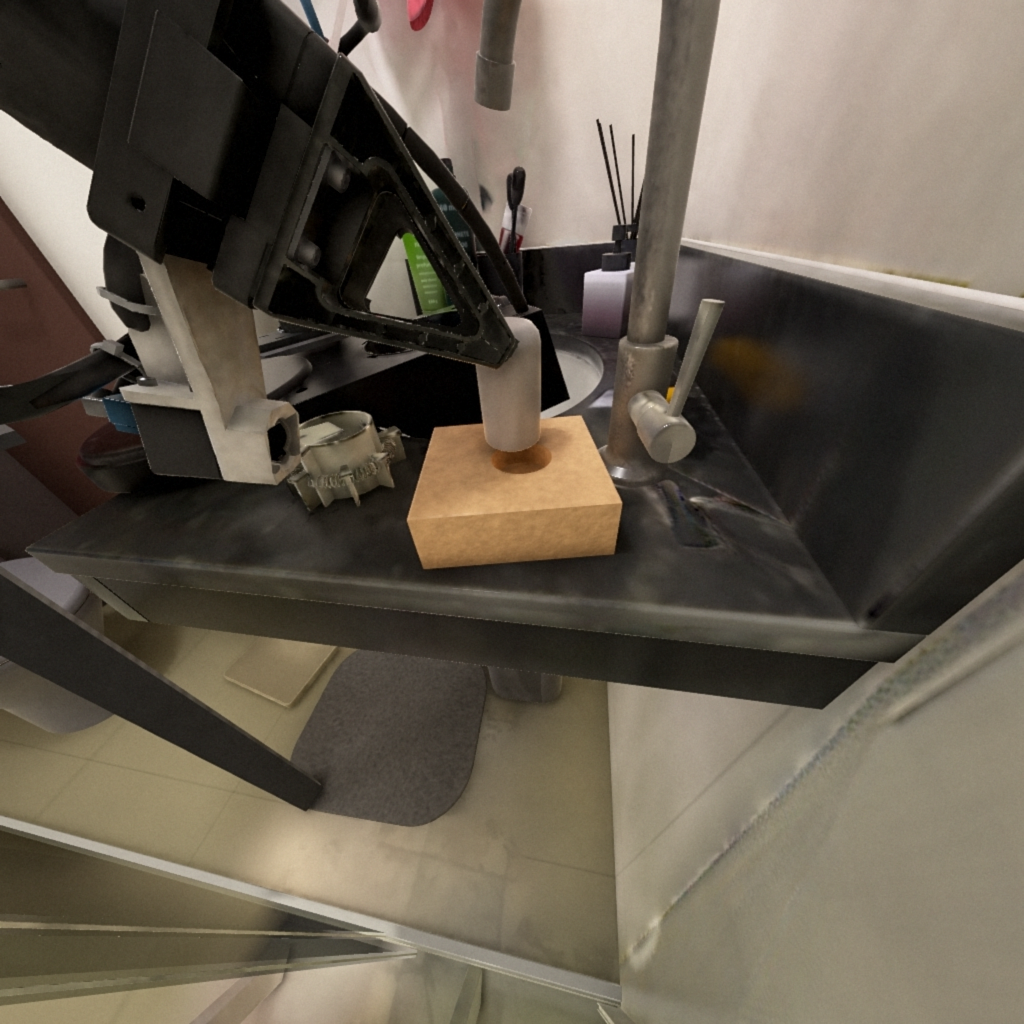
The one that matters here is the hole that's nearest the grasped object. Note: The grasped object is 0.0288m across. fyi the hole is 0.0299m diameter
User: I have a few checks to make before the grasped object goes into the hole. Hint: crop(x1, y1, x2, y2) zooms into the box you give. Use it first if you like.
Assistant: crop(420, 360, 630, 570)
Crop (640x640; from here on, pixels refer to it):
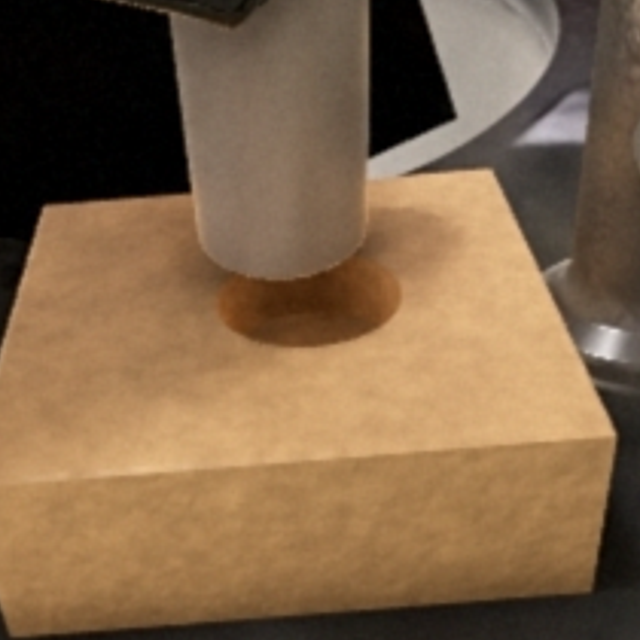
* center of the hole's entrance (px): (308, 296)
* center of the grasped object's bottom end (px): (283, 234)
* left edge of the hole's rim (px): (215, 303)
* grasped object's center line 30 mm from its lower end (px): (272, 64)
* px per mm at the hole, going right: 6.2
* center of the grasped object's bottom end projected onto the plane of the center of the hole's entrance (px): (284, 248)

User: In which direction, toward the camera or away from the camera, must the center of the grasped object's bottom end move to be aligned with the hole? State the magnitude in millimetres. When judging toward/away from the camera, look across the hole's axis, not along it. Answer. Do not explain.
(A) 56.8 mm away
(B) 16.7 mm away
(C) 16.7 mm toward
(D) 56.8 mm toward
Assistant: C

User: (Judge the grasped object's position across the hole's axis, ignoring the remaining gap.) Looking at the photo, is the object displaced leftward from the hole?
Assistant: Yes

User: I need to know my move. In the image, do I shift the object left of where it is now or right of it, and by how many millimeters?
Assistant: Right of it, 3.6 mm

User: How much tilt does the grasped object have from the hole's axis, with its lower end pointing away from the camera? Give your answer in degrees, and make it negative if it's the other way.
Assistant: 6

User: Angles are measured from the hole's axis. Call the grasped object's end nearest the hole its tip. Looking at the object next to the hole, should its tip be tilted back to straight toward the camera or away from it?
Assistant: Its tip should be tilted back toward the camera.
